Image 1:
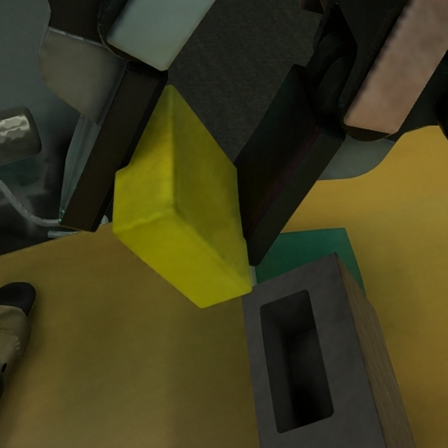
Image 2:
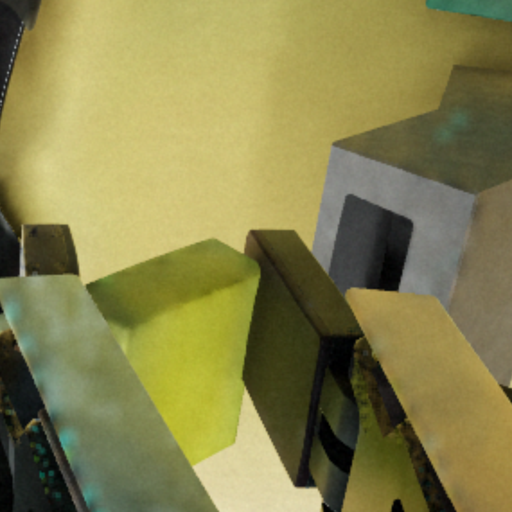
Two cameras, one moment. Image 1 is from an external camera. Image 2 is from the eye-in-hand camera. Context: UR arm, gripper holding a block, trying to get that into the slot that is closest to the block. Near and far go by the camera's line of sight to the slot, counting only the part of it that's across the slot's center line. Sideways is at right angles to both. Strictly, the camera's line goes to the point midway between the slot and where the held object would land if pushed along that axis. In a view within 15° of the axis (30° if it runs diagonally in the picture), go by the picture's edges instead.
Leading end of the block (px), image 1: [222, 238]
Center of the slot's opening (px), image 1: [293, 356]
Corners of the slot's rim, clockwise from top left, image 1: [258, 307], [307, 286], [334, 414], [276, 436]
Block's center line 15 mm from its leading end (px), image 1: [184, 196]
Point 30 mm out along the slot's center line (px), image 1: [233, 291]
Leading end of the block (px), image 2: [226, 341]
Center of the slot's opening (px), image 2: [359, 297]
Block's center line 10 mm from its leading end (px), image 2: [180, 362]
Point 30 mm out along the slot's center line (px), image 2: [247, 346]
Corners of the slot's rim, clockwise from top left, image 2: [344, 191], [415, 218], [372, 397], [309, 365]
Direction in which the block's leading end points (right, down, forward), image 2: [0.78, -0.34, 0.52]
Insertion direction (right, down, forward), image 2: [0.78, -0.31, 0.54]
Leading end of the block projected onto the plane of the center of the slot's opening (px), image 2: [381, 274]
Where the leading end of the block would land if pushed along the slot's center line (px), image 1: [301, 331]

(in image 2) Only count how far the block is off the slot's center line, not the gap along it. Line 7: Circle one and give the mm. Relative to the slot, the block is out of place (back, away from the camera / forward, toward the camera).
Forward, toward the camera, 6 mm

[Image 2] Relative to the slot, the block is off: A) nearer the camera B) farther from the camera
A

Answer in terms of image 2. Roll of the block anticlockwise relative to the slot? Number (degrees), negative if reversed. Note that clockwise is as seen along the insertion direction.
-2

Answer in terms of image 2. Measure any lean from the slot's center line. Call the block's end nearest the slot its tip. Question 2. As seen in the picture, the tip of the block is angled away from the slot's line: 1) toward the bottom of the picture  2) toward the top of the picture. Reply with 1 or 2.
2

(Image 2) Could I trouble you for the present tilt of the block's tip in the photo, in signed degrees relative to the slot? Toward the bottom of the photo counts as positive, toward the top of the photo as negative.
-2°

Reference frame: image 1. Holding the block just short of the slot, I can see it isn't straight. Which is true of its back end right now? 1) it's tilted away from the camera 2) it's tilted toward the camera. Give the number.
2
